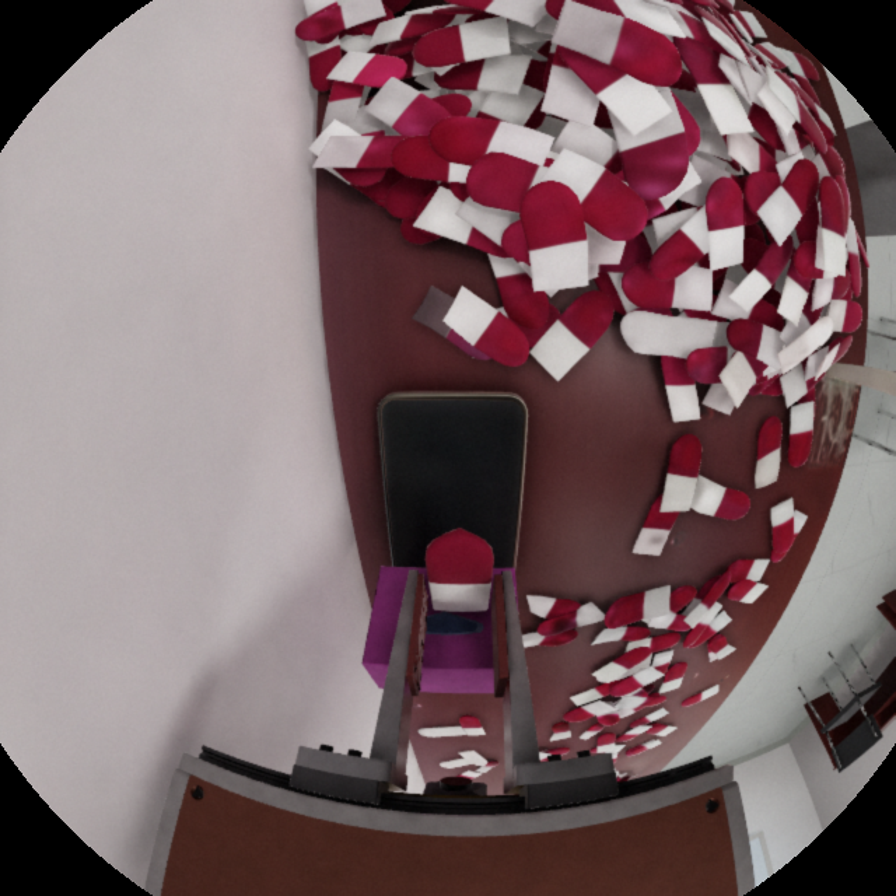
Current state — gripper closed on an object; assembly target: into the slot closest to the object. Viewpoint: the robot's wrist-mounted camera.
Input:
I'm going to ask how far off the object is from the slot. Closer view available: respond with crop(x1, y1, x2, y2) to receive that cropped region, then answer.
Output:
crop(390, 490, 540, 640)
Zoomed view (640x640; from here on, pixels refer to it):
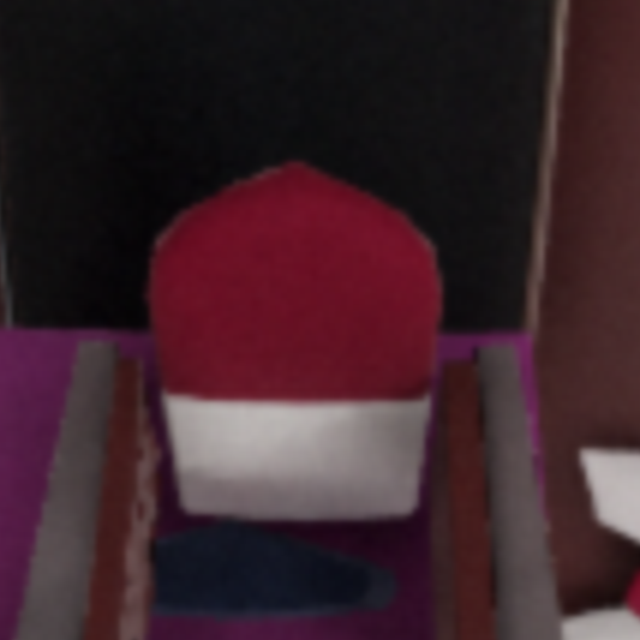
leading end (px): [298, 501]
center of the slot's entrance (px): [229, 568]
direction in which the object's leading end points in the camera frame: [0.04, 0.79, 0.61]
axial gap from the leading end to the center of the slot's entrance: 3.0 mm
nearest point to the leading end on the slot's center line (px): [227, 555]
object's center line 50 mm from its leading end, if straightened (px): [285, 195]
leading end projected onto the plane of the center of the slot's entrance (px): [299, 514]
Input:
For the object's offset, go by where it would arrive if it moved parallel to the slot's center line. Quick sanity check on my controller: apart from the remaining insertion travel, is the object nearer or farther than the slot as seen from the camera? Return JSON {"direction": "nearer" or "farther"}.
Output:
{"direction": "farther"}
